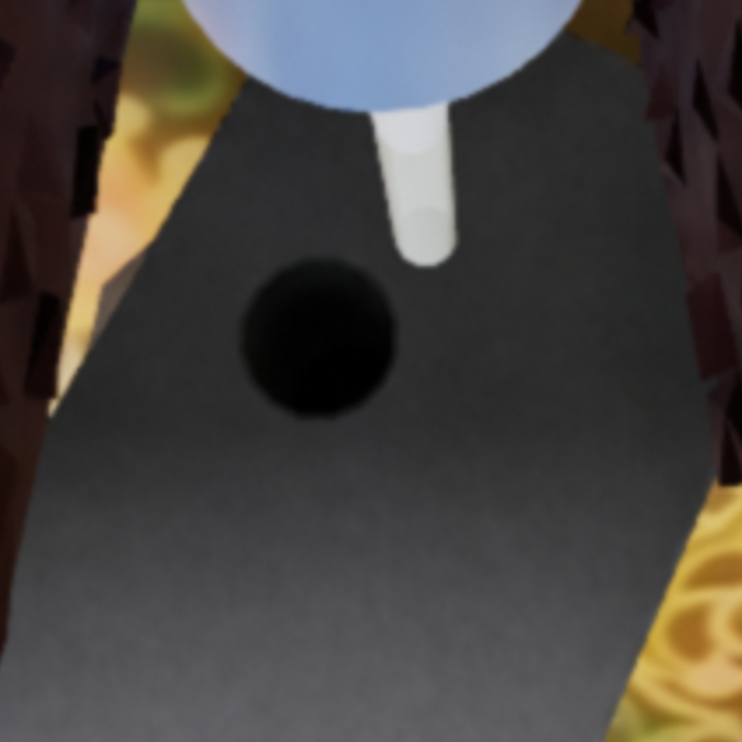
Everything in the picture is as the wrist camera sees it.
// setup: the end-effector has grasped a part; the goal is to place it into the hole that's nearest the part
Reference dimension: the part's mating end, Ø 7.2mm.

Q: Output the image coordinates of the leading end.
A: [425, 236]
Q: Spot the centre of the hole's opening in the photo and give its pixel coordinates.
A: [318, 336]
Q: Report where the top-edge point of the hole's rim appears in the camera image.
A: [320, 261]
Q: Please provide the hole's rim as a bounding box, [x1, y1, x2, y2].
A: [244, 262, 393, 414]
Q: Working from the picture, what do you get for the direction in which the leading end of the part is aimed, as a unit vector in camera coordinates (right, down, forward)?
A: [0.05, 0.43, 0.90]
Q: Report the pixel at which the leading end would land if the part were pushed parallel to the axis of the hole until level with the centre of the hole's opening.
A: [427, 246]
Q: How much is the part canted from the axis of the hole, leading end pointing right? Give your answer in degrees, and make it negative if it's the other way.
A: 0
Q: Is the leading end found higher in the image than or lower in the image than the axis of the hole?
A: higher
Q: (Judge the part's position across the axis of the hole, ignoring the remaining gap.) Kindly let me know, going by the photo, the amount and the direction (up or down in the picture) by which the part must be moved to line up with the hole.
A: Down, 7.0 mm
